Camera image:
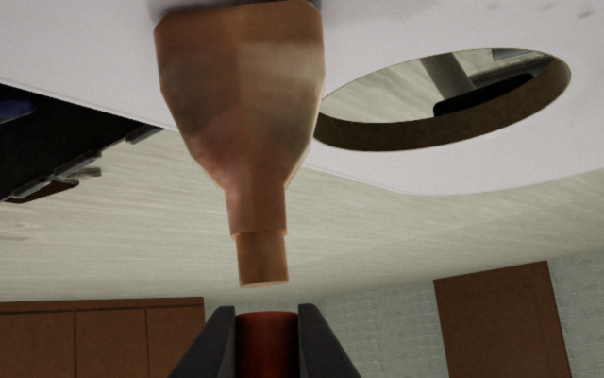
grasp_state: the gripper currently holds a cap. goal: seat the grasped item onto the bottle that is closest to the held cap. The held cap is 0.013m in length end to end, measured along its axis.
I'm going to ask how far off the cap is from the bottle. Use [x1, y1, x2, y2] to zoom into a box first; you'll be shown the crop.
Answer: [180, 218, 340, 378]
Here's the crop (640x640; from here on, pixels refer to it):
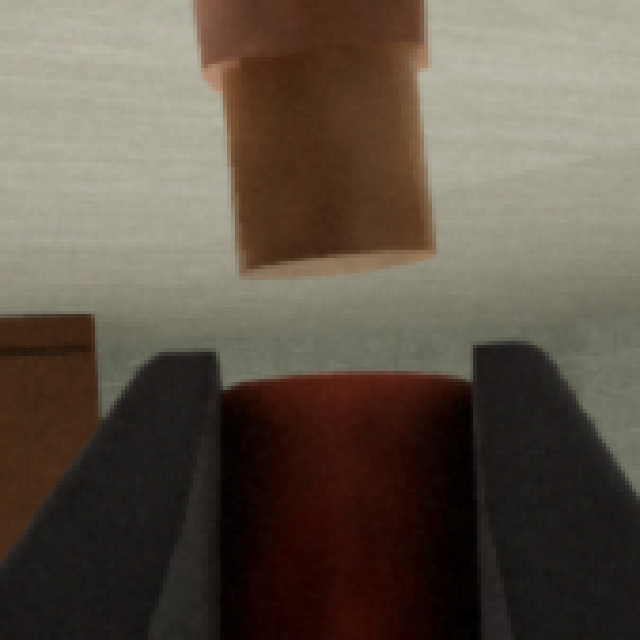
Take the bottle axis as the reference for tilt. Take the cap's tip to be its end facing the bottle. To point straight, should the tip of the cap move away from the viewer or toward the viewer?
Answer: toward
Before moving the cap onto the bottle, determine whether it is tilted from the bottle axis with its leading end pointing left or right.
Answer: right
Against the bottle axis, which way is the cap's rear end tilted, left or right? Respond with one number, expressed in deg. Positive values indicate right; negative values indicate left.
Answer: -5
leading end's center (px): (348, 383)
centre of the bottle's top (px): (338, 265)
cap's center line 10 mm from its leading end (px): (351, 610)
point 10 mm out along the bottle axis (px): (359, 485)
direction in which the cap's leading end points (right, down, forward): [-0.03, -0.95, 0.30]
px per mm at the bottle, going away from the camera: 2.1
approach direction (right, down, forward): [-0.11, -0.96, 0.25]
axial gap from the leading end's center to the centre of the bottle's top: 5.4 mm
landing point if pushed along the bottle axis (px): (336, 265)
